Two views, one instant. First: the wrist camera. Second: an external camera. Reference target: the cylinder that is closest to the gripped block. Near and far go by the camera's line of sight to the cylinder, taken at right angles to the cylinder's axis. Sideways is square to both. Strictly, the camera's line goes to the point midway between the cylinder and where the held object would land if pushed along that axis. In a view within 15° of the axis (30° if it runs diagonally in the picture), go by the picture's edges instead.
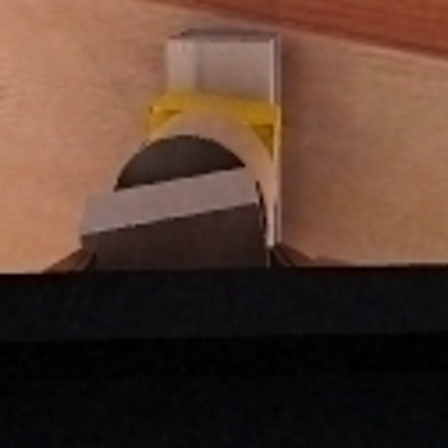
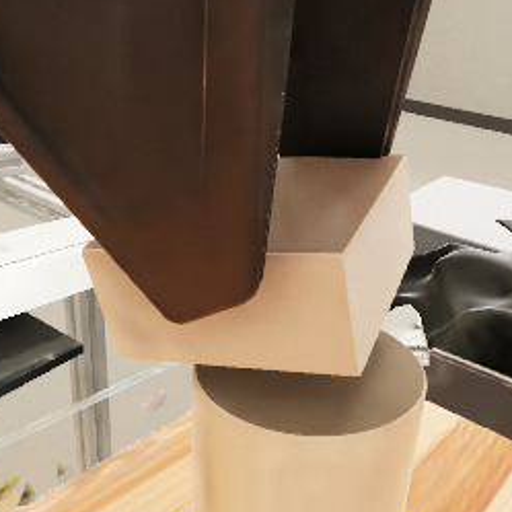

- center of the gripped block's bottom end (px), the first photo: (182, 264)
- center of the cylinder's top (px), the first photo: (186, 220)
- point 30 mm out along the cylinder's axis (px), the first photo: (157, 276)
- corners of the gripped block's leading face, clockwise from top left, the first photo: (85, 195), (251, 165), (280, 334), (112, 365)
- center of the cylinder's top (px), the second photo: (312, 363)
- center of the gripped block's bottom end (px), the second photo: (282, 300)
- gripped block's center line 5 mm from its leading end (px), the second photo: (275, 265)
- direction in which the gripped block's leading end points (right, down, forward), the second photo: [0.11, 0.88, 0.46]
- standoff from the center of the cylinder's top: 0.008 m
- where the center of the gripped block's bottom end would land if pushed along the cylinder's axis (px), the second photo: (278, 353)
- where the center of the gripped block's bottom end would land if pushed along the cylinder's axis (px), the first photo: (189, 250)
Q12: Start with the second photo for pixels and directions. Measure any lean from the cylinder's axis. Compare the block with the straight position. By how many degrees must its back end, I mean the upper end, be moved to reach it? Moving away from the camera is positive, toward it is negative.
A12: +4°
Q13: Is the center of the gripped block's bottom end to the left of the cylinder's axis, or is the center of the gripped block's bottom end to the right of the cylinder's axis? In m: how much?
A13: left, 0.005 m
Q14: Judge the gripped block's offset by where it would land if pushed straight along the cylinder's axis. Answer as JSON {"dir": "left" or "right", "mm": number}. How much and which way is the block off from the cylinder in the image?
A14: {"dir": "left", "mm": 5}
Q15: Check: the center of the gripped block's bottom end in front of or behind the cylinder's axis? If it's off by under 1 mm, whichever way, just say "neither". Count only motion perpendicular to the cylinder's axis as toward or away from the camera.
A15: behind
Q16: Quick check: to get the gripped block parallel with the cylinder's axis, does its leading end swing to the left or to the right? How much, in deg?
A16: left, 13 degrees
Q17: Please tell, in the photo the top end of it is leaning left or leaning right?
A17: left
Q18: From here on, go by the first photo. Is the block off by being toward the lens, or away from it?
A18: Away from the lens, 4 mm.
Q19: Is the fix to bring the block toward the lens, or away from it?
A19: Toward the lens, 4 mm.
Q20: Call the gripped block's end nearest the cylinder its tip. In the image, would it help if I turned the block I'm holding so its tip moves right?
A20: Yes
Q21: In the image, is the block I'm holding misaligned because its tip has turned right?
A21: No
